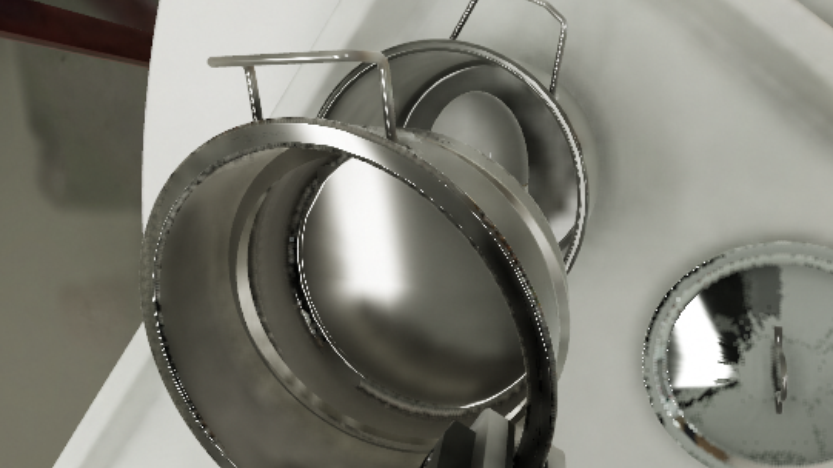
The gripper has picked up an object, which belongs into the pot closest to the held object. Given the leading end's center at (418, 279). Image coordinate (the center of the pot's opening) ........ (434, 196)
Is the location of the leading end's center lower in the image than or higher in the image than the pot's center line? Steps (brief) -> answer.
Leading end at (418, 279), pot at (434, 196)
Gap along the axis ≈ 37.5 mm
Pushed straight in, it lands at (460, 246)
Its miss has a component of 48.1 px toward the bottom of the picture
Scale that way ≈ 3.08 px/mm
Offset = 48.1 / 3.08 = 15.6 mm
=> Lower
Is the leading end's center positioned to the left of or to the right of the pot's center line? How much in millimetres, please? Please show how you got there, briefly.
Leading end at (418, 279), pot at (434, 196)
Gap along the axis ≈ 37.5 mm
Pushed straight in, it lands at (460, 246)
Its miss has a component of 25.3 px to the right
Scale that way ≈ 3.0 px/mm
Offset = 25.3 / 3.0 = 8.4 mm
=> 8.4 mm right
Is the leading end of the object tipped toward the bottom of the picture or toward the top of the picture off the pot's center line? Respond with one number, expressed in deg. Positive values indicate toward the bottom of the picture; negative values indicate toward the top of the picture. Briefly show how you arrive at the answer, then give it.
Leading end at (418, 279)
30 mm back along its center line: (363, 328)
If it were straight, that would be at (372, 317)
The difference has a component of 13.0 px toward the bottom of the picture
At about 4.18 px/mm, that's 13.0 / 4.18 = 3.1 mm
Its tail end leans asin(3.1 / 30) = 6° that way, so its leading end points toward the top of the picture
=> -6
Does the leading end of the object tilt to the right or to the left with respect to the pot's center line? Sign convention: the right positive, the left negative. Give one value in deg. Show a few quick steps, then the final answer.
Leading end at (418, 279)
30 mm back along its center line: (363, 328)
If it were straight, that would be at (372, 317)
The difference has a component of 10.3 px to the left
At about 4.08 px/mm, that's 10.3 / 4.08 = 2.5 mm
Its tail end leans asin(2.5 / 30) = 5° that way, so its leading end points to the right
=> 5
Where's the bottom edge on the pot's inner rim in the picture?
(435, 330)
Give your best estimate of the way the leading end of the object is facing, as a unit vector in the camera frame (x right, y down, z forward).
[0.38, -0.30, 0.87]
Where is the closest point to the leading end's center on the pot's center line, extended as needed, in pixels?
(388, 220)
